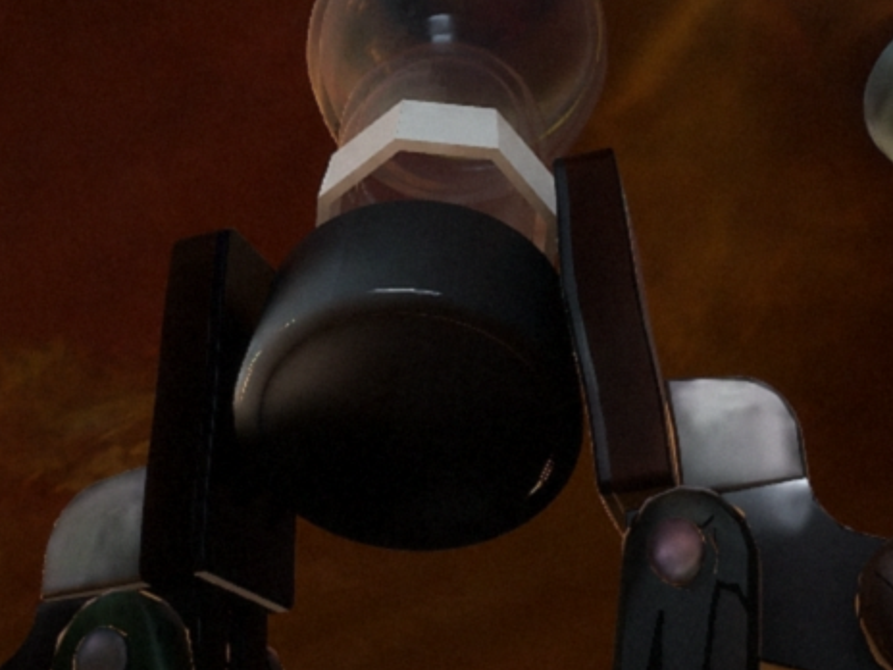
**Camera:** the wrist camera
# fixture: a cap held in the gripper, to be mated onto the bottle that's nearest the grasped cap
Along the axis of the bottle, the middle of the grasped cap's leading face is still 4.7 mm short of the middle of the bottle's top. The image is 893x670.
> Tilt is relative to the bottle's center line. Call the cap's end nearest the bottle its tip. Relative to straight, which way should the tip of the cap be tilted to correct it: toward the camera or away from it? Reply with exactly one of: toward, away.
away
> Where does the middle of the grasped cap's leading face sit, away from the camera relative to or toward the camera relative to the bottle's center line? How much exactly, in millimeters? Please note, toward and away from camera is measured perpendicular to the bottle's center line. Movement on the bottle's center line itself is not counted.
6.7 mm away
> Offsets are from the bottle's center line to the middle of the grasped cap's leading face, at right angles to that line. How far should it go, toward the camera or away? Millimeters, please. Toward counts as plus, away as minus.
+6.7 mm
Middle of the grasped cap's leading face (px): [421, 325]
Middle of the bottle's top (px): [433, 254]
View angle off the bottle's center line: 26.6°
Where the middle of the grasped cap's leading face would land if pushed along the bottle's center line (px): [423, 305]
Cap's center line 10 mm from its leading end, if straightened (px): [416, 373]
